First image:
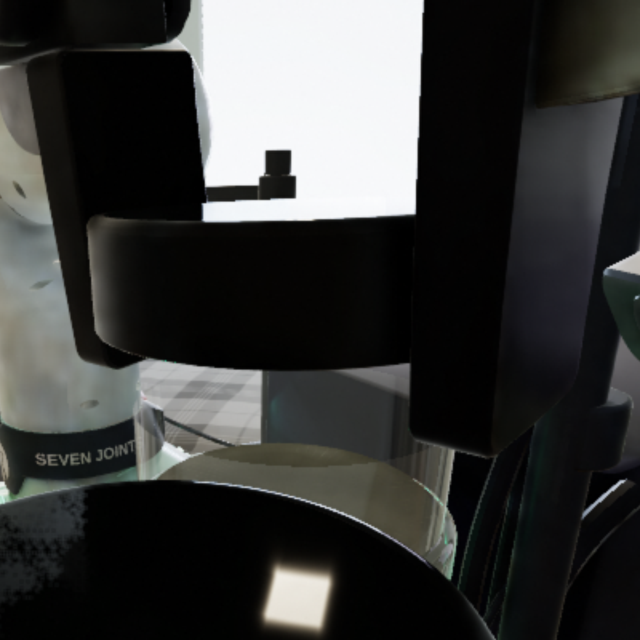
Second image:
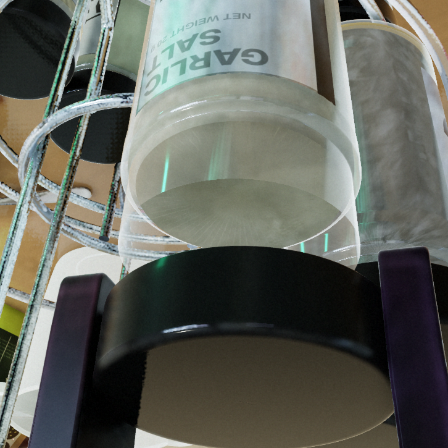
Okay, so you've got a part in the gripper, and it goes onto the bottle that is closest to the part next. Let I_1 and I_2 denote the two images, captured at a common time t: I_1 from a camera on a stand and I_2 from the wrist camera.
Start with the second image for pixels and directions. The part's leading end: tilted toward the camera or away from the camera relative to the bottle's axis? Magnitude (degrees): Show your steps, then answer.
If it were straight, the part would be seen about 63° from end-on
It's seen about 63° from end-on
Its rear end leans 63 - 63 = 0°
Answer: 0 deg
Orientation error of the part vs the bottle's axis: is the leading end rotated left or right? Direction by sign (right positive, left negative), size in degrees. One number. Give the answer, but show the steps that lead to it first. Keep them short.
Leading end at [247, 323]
10 mm back along its center line: [246, 386]
If it were straight, that would be at [246, 385]
The difference has a component of 0.0 px right
At about 6.77 px/mm, that's 0.0 / 6.77 = 0.0 mm
Its rear end leans asin(0.0 / 10) = 0° that way
Answer: 0
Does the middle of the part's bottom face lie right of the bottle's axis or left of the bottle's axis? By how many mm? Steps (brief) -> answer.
Leading end at [247, 323], bottle at [239, 195]
Gap along the axis ≈ 24.0 mm
Pushed straight on, it lands at [249, 202]
Its miss has a component of 10.6 px right
Scale that way ≈ 5.55 px/mm
Offset = 10.6 / 5.55 = 1.9 mm
Answer: Right, 1.9 mm
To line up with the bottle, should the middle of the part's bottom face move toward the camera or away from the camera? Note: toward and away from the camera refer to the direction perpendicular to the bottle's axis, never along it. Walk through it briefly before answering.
The second image: leading end at [247, 323], bottle at [239, 195]
The first image: leading end at [288, 319], bottle at [286, 493]
Let g be the gap along the axis, d the offset away from the second image's camera, and s the offset to the right in the second image
s ≈ 1.9 mm
In the second image it looks 20.1 mm out along the axis: 0.79 g + 0.61 d - 0.01 s = 20.1
In the first image it looks 20.3 mm out along the axis: 0.9 g - 0.28 d - 0.34 s = 20.3
Solving: g = 23.9 mm, d = 2.0 mm
Answer: Toward
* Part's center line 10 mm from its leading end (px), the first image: [290, 229]
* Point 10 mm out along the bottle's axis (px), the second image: [238, 242]
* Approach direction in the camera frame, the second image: [0.04, -0.75, 0.66]
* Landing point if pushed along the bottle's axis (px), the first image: [283, 502]
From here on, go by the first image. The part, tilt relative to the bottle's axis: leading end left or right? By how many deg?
0 deg
